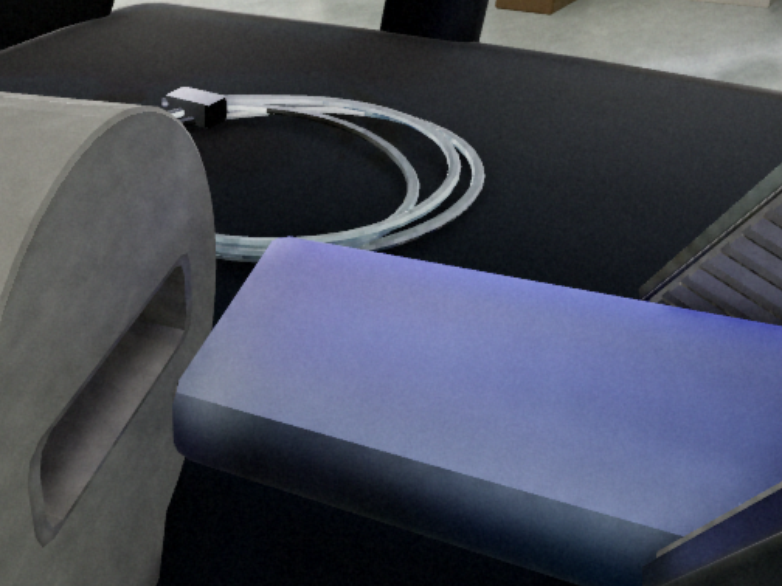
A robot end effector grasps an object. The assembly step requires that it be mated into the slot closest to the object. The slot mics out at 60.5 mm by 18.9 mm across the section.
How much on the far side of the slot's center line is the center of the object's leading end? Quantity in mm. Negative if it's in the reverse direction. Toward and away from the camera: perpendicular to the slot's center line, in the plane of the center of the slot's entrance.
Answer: 10.5

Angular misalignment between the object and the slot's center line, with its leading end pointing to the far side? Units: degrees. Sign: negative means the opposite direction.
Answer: 0

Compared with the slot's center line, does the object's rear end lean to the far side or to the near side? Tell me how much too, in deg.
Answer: 0°

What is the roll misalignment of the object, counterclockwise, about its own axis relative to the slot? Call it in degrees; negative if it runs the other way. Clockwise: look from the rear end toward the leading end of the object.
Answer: 0

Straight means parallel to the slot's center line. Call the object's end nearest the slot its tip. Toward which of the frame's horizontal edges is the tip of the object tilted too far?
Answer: Toward the top edge

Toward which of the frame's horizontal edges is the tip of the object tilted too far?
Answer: Toward the top edge

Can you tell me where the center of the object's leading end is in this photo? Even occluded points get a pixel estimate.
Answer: (225, 331)

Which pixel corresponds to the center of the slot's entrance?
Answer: (124, 380)

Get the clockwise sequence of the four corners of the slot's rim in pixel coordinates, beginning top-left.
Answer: (183, 256), (186, 332), (49, 539), (36, 450)

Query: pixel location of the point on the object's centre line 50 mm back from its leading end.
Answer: (518, 401)

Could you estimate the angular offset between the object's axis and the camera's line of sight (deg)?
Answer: 74°

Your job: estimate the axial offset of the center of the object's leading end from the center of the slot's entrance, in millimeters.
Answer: 13.5 mm

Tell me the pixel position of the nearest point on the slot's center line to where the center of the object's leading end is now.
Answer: (194, 398)

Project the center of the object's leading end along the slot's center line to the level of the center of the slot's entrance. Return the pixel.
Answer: (159, 316)

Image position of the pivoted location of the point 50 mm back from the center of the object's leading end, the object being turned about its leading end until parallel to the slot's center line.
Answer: (519, 393)
